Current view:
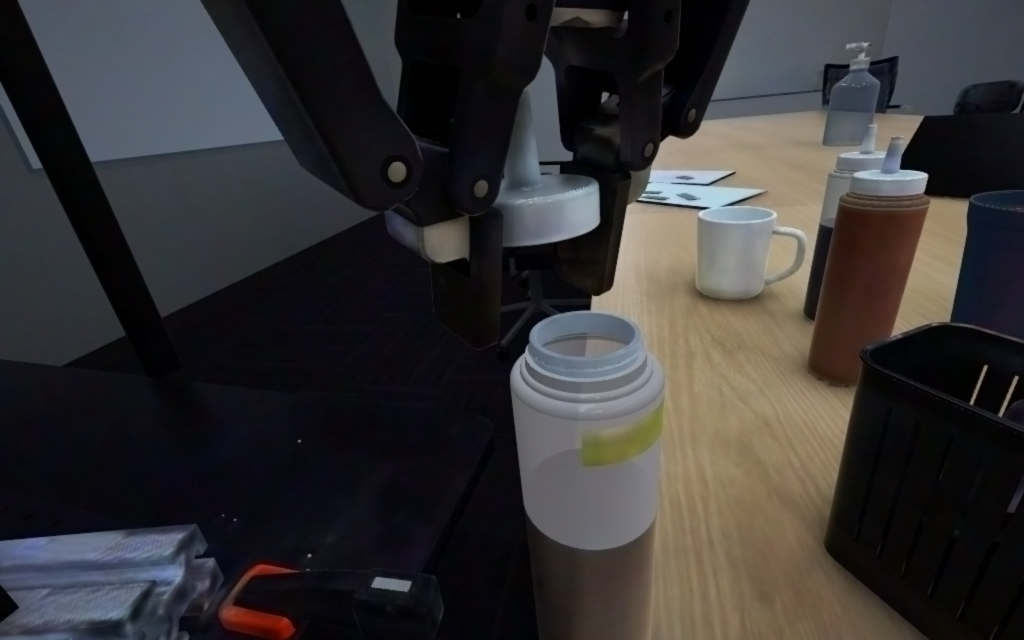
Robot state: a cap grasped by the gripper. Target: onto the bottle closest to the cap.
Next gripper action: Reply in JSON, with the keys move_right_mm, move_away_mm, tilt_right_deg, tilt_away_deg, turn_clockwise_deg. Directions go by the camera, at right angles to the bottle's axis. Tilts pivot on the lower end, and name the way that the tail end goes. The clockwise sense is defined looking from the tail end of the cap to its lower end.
{"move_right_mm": 15.0, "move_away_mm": 1.7, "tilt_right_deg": 0, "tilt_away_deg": 0, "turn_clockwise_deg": 0}
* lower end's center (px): [526, 226]
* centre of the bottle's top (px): [584, 332]
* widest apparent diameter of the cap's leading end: 146 px
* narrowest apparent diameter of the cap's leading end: 35 px
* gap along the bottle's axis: 34 mm
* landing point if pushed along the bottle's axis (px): [535, 337]
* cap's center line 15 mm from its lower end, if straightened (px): [522, 169]
